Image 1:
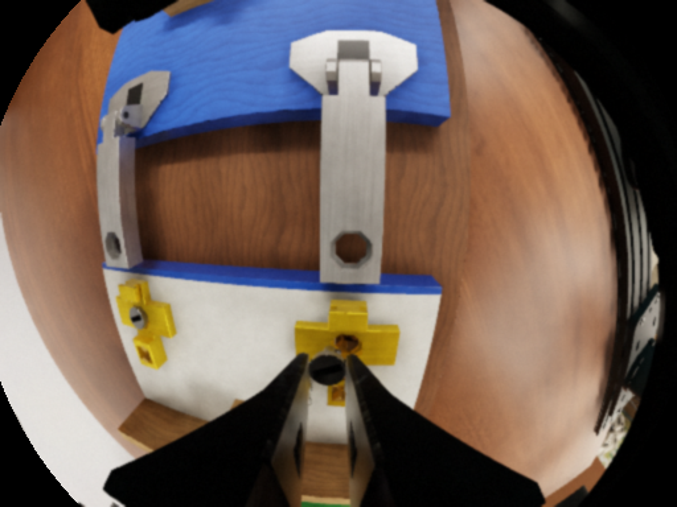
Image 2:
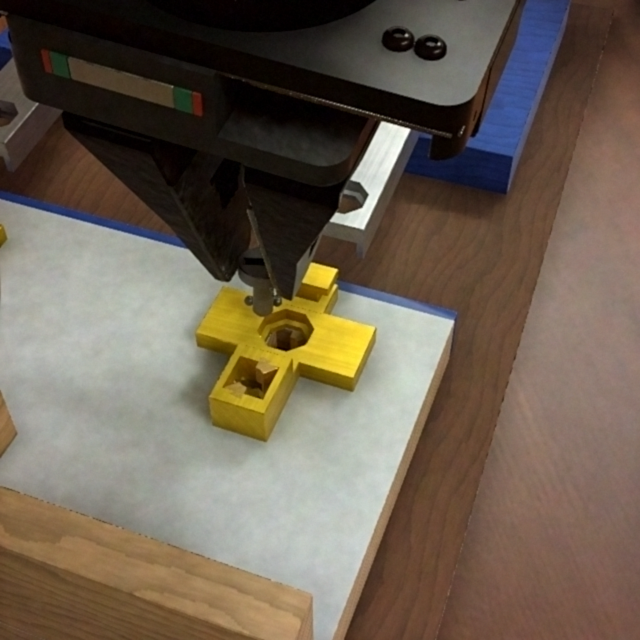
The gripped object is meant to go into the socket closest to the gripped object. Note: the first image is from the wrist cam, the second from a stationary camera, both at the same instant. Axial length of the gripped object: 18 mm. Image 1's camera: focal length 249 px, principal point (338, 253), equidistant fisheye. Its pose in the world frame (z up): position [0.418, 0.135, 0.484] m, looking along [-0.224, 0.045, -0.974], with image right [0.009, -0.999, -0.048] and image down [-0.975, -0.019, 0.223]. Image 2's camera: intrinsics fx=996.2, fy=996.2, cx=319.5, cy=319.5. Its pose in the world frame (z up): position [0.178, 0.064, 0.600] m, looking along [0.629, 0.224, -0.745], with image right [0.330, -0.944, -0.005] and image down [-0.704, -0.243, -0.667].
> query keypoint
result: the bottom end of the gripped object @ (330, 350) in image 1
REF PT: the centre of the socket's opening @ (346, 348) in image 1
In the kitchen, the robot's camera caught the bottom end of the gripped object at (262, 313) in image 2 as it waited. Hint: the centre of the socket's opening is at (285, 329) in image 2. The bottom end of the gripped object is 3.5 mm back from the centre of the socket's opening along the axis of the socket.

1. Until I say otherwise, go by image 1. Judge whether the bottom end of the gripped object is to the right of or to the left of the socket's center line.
left
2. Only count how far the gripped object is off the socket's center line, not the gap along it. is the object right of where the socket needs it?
no
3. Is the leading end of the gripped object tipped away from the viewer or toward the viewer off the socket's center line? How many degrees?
away, 9 degrees
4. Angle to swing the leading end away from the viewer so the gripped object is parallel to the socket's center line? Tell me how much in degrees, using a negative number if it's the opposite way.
-9
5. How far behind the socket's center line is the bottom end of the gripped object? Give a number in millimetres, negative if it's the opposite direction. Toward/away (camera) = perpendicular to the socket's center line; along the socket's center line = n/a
-1
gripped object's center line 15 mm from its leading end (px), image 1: (327, 366)
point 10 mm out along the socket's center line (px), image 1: (345, 361)
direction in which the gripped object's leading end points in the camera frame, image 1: [0.03, -0.08, 1.00]
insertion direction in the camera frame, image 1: [0.05, -0.22, 0.97]
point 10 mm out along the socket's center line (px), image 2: (284, 306)
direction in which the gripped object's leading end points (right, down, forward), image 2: [-0.06, 0.76, 0.65]
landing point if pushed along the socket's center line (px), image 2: (263, 321)
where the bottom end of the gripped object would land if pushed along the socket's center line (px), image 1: (330, 346)
